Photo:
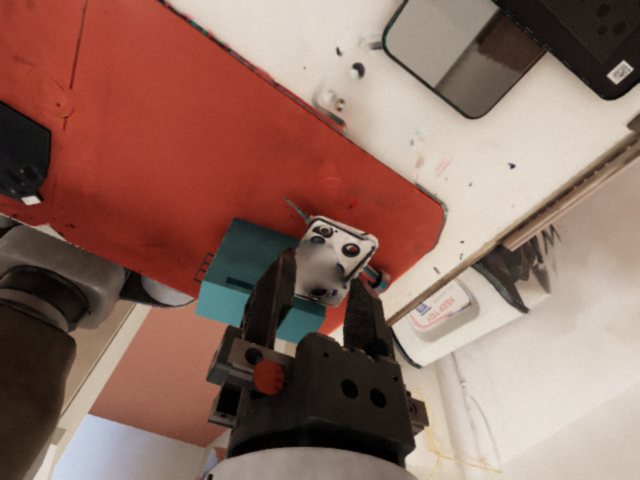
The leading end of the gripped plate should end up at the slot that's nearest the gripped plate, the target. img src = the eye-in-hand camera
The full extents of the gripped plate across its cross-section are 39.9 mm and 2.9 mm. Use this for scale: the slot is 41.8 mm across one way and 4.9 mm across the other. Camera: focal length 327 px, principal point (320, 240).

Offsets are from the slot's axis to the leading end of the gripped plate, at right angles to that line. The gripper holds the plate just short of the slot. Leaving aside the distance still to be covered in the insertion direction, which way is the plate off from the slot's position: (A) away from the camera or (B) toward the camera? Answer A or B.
A
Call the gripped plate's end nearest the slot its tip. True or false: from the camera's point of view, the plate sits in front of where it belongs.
False
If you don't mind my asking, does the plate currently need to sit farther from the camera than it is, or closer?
closer
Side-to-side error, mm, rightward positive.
29.1 mm
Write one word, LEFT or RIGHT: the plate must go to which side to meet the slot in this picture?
LEFT
